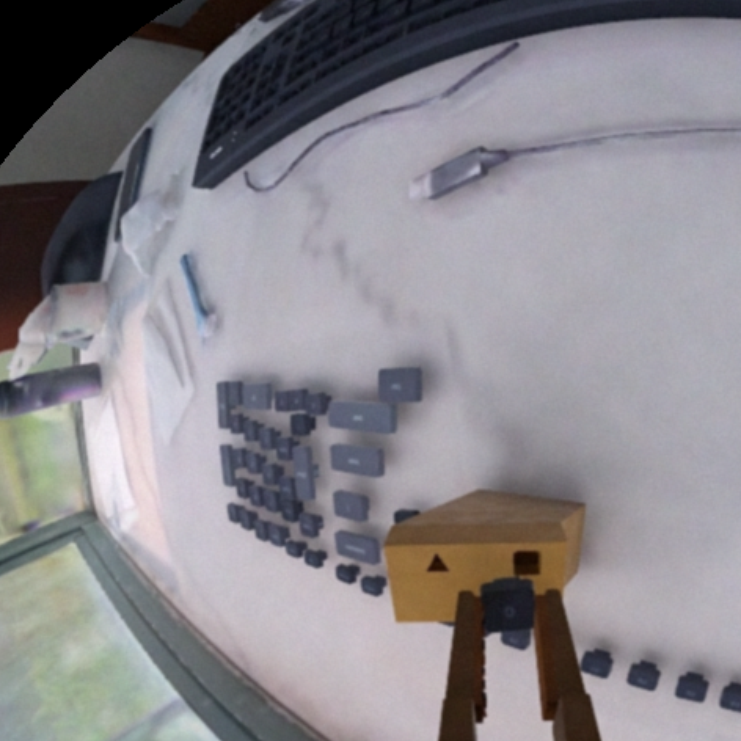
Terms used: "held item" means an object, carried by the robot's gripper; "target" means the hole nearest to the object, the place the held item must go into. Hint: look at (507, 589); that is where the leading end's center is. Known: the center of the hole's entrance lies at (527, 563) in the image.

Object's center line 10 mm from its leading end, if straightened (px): (509, 607)
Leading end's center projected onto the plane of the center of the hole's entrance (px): (504, 561)
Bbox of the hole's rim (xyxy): [513, 551, 541, 575]
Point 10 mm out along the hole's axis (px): (530, 578)
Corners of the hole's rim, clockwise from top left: (513, 551), (541, 551), (540, 574), (513, 575)

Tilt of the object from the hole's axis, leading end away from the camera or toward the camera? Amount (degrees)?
0°

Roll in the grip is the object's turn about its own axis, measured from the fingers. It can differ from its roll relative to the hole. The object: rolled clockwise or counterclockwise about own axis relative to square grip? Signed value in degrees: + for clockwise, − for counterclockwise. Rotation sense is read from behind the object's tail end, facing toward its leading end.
-7
